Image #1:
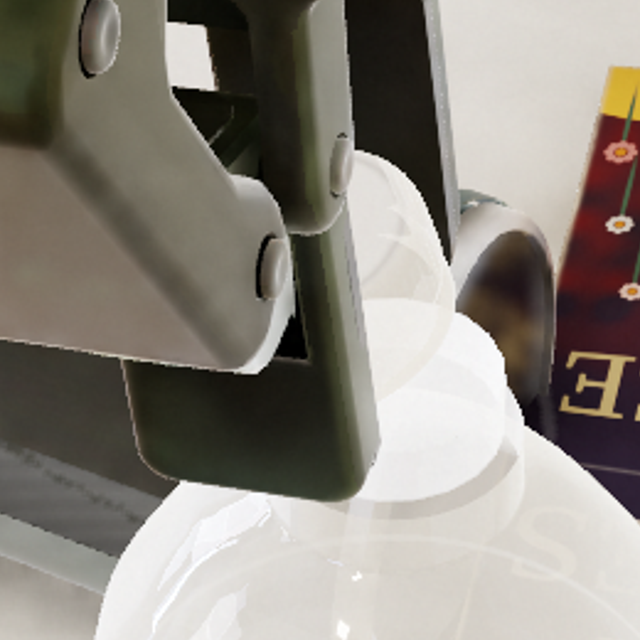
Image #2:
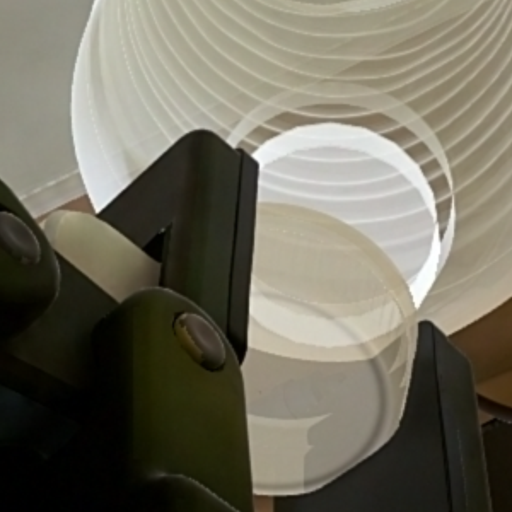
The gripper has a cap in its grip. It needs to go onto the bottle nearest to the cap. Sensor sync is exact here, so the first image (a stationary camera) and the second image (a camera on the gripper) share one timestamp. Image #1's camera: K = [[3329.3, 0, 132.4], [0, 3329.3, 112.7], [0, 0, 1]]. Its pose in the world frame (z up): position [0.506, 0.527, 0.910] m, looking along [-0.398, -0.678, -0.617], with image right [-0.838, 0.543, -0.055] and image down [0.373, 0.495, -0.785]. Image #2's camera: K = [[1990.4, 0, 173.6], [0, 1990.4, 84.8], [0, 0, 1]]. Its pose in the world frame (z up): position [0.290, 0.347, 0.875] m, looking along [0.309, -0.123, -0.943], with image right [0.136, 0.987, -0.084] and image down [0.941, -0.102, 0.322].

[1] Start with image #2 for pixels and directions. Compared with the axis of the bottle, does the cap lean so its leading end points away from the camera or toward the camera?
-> Toward
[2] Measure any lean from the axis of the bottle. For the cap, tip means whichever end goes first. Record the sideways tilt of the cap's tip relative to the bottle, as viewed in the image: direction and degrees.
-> Right, 5°
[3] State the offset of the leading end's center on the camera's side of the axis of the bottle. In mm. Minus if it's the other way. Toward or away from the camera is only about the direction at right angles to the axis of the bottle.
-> -6
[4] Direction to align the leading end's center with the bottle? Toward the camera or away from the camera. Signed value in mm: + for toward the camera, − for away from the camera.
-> 6
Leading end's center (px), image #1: (313, 322)
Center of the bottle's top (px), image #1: (391, 372)
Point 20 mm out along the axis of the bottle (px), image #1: (389, 212)
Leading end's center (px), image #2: (275, 318)
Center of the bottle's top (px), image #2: (329, 248)
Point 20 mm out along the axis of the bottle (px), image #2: (327, 337)
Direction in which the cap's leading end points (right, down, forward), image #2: [0.17, -0.51, 0.85]
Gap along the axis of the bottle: 5 mm
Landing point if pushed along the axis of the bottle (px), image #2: (277, 298)
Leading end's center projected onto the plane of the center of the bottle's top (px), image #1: (314, 360)
